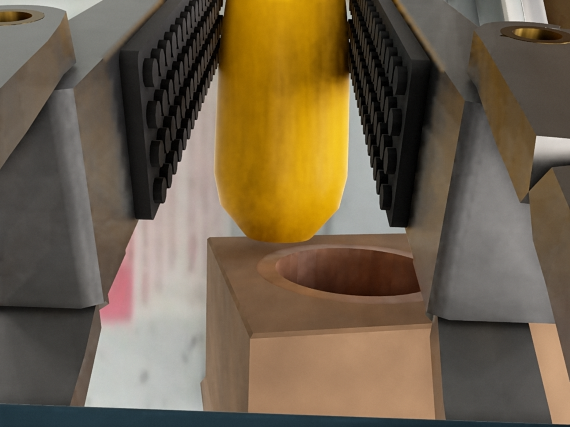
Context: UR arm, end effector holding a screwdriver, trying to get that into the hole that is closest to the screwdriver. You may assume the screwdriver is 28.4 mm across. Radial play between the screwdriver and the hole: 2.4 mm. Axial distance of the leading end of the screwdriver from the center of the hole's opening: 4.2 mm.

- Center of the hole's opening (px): (356, 269)
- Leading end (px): (279, 236)
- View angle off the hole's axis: 73.5 degrees
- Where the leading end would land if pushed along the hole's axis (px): (278, 254)
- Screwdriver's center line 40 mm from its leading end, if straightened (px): (285, 47)

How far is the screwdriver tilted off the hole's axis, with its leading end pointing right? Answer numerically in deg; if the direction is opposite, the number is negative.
1.0

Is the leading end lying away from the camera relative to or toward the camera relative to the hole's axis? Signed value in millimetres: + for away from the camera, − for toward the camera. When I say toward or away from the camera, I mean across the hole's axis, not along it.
7.8

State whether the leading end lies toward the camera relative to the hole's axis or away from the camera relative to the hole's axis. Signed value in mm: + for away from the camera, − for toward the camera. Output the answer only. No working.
7.8

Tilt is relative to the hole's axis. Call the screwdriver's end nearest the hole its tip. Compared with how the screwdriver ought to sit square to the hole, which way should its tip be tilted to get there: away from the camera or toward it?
Away from the camera
